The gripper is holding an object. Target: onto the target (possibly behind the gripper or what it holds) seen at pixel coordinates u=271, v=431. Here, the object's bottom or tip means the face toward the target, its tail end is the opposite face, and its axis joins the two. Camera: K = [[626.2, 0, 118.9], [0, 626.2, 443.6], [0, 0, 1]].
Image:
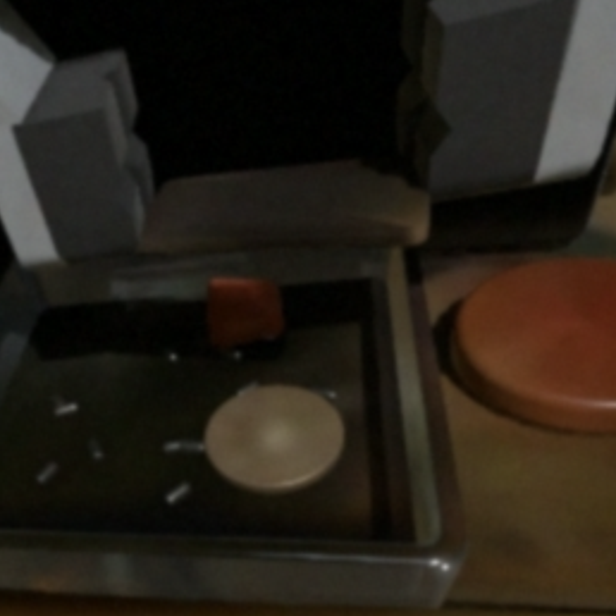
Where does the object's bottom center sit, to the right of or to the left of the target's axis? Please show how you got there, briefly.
Bottom at (274, 216), target at (271, 431)
Gap along the axis ≈ 32.0 mm
Pushed straight on, it lands at (290, 412)
Its miss has a component of 20.7 px to the right
Scale that way ≈ 6.99 px/mm
Offset = 20.7 / 6.99 = 3.0 mm
Final answer: Right

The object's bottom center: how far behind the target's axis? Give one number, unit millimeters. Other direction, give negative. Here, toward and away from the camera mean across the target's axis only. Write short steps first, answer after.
Bottom at (274, 216), target at (271, 431)
Gap along the axis ≈ 32.0 mm
Pushed straight on, it lands at (290, 412)
Its miss has a component of 16.9 px away from the viewer
Scale that way ≈ 4.97 px/mm
Offset = 16.9 / 4.97 = 3.4 mm
Final answer: 3.4

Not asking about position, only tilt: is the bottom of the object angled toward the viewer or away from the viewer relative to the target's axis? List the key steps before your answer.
If it were straight, the object would be seen about 60° from end-on
It's seen about 62° from end-on
Its tail end leans 62 - 60 = 2° away from the viewer, so its bottom points toward the viewer
Final answer: Toward
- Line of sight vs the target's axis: 42°
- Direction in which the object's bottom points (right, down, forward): [0.25, 0.67, 0.69]
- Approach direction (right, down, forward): [0.25, 0.65, 0.72]
